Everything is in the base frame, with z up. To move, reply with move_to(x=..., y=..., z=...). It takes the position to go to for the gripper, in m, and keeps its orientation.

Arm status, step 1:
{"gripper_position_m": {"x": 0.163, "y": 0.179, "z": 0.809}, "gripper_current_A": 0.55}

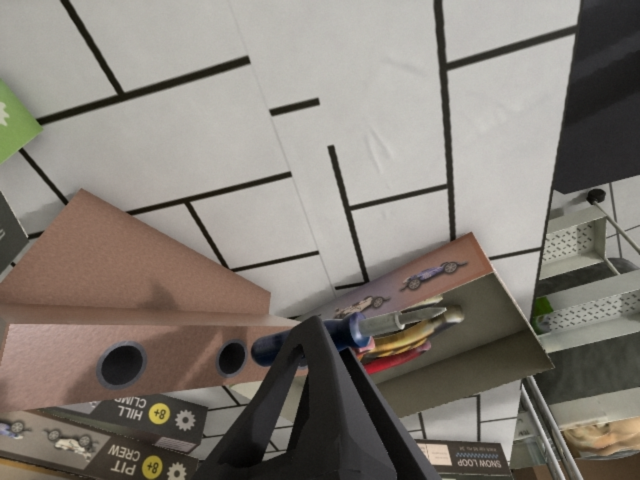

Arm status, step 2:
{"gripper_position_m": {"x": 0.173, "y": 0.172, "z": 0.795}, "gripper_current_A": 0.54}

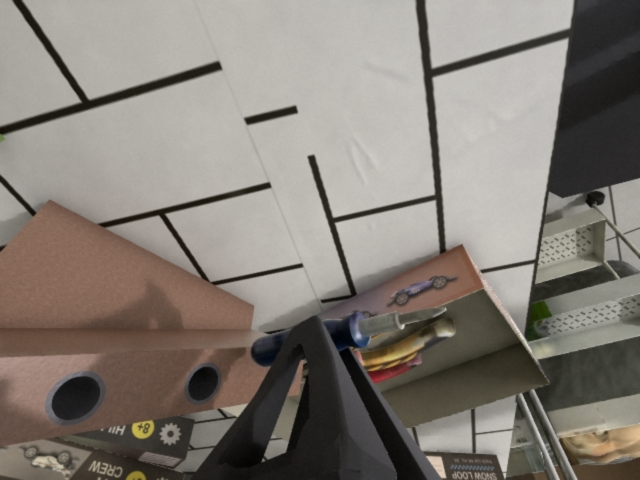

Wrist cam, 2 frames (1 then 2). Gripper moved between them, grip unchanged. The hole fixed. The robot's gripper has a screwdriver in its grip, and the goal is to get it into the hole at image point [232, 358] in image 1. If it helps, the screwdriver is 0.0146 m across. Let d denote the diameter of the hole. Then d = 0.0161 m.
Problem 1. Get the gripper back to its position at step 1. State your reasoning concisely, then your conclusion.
Now at {"x": 0.173, "y": 0.172, "z": 0.795}
Move by {"x": -0.010, "y": 0.007, "z": 0.014}
x: 0.173 - 0.010 = 0.163
y: 0.172 + 0.007 = 0.179
z: 0.795 + 0.014 = 0.809
Answer: move_to(x=0.163, y=0.179, z=0.809)
